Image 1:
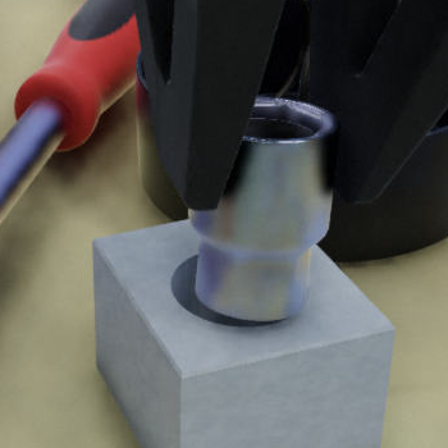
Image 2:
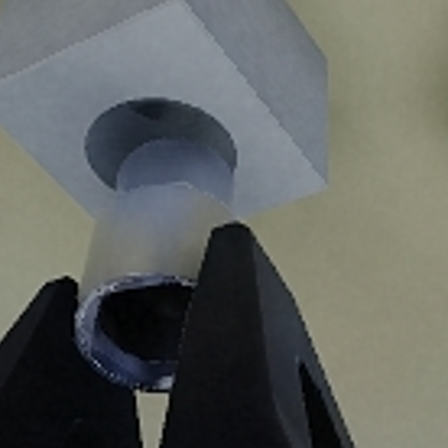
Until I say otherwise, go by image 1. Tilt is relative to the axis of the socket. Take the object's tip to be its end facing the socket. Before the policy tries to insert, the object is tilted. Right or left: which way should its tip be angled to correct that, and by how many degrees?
Right, 2 degrees
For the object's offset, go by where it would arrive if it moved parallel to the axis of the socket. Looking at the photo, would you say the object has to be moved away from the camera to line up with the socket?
Yes
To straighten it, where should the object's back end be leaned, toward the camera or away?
It should be leaned toward the camera.
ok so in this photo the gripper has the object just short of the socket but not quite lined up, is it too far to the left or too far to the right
too far to the right
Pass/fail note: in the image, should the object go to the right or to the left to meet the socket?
To the left
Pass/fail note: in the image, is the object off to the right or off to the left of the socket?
Off to the right
